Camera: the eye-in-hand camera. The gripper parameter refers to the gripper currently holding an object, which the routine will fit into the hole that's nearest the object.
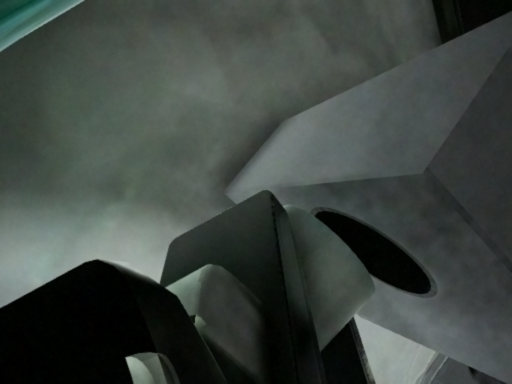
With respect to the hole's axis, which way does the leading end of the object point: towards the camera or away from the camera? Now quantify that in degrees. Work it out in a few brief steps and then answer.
Leading end at [326, 249]
10 mm back along its center line: [289, 287]
If it were straight, that would be at [295, 292]
The difference has a component of 0.1 px towards the camera
At about 0.73 px/mm, that's 0.1 / 0.73 = 0.1 mm
Its back end leans asin(0.1 / 10) = 1° that way, so its leading end points away from the camera
=> 1° away
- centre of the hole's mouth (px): [368, 253]
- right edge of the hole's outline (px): [426, 293]
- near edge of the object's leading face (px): [334, 232]
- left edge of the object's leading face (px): [283, 208]
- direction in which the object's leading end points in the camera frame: [0.72, -0.65, 0.23]
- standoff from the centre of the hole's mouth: 4.3 mm
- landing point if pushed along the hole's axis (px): [339, 231]
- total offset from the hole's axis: 6.6 mm
